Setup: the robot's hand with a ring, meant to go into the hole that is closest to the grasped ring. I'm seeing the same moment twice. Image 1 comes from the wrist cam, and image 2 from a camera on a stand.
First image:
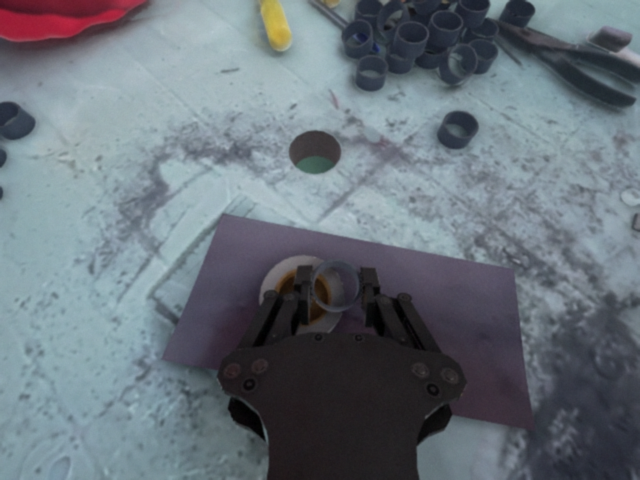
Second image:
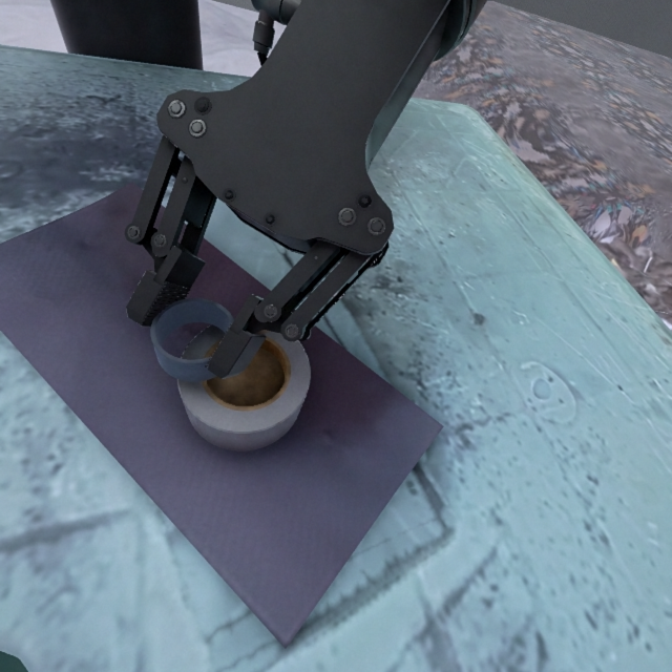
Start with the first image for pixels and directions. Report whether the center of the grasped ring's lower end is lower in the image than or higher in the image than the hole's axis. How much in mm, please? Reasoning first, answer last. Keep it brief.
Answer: Bottom at [335, 287], hole at [302, 296]
Gap along the axis ≈ 3.1 mm
Pushed straight in, it lands at [335, 288]
Its miss has a component of 7.8 px up in the image
Scale that way ≈ 1.6 px/mm
Offset = 7.8 / 1.6 = 4.9 mm
Answer: higher, 4.9 mm
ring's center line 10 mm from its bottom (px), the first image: [335, 284]
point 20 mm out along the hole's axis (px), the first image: [300, 290]
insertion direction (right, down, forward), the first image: [0.00, 0.35, 0.94]
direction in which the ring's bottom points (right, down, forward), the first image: [0.01, 0.31, 0.95]
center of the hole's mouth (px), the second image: [247, 369]
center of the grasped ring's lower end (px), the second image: [197, 348]
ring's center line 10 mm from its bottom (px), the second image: [195, 335]
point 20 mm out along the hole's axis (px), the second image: [247, 344]
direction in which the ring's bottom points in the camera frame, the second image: [-0.26, 0.55, 0.80]
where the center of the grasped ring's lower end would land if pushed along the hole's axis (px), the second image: [198, 352]
